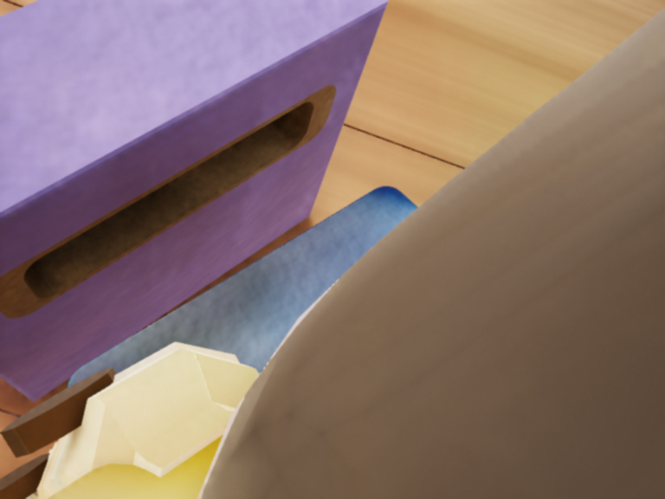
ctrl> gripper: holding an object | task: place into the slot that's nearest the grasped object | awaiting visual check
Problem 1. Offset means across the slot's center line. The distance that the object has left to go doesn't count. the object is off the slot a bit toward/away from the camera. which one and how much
toward, 26 mm
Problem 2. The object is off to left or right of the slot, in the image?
Left
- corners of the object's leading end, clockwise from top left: (59, 372), (384, 177), (378, 218), (82, 404)
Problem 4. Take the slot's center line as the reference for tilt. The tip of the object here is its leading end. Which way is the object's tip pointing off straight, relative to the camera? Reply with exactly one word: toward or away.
away
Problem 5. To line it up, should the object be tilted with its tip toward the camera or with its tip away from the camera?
Tilt it 15° with its tip toward the camera.
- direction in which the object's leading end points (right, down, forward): [-0.62, -0.65, 0.43]
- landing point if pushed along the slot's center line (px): (149, 165)
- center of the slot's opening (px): (183, 196)
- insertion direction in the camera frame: [-0.63, -0.75, 0.19]
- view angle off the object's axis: 62 degrees
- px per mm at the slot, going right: 3.9
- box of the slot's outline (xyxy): [17, 95, 317, 304]
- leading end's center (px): (243, 283)
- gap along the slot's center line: 34 mm
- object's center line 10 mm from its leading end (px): (271, 316)
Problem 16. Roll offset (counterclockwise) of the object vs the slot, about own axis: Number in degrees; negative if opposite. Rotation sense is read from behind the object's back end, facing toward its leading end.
-1
